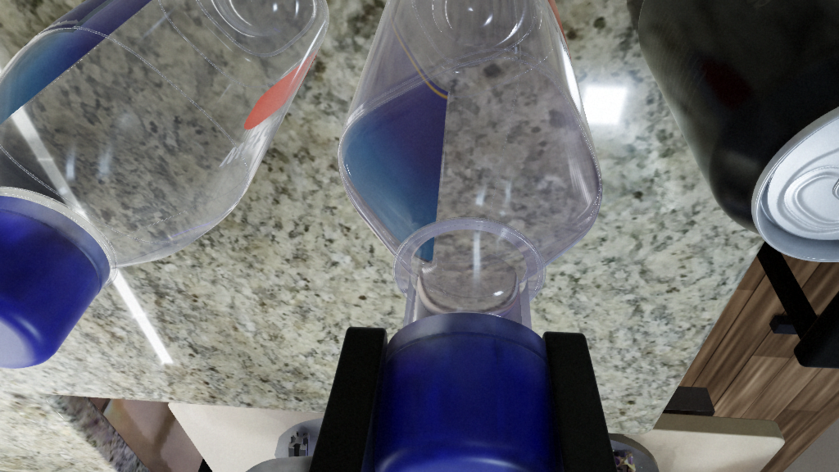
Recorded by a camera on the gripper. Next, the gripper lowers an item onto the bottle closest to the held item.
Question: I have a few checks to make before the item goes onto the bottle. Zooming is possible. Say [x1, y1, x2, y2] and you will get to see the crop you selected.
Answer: [310, 162, 620, 472]
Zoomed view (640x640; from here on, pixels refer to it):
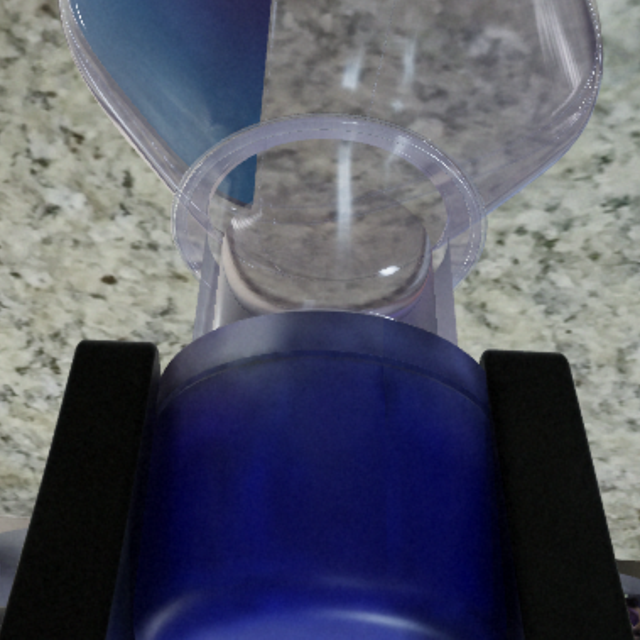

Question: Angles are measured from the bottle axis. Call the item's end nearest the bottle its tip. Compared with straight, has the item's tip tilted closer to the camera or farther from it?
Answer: Closer to the camera.

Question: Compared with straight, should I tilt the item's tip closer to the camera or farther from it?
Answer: Farther from the camera.

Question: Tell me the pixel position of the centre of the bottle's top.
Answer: (322, 386)

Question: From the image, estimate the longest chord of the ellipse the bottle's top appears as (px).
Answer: 274 px

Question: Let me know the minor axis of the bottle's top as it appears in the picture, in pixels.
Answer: 158 px

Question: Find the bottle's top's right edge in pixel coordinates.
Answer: (462, 392)

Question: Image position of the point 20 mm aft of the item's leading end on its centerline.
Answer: (321, 631)

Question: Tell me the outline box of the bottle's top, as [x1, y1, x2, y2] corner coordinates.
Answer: [188, 299, 462, 460]

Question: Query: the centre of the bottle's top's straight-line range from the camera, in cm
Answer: 10.4 cm

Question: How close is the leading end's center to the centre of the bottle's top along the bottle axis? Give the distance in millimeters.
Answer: 2.3 mm

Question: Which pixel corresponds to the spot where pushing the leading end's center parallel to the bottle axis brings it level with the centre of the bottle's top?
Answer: (325, 384)

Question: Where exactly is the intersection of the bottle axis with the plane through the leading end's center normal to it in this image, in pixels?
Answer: (322, 407)

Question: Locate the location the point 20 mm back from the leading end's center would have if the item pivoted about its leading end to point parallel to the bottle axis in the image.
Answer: (320, 625)
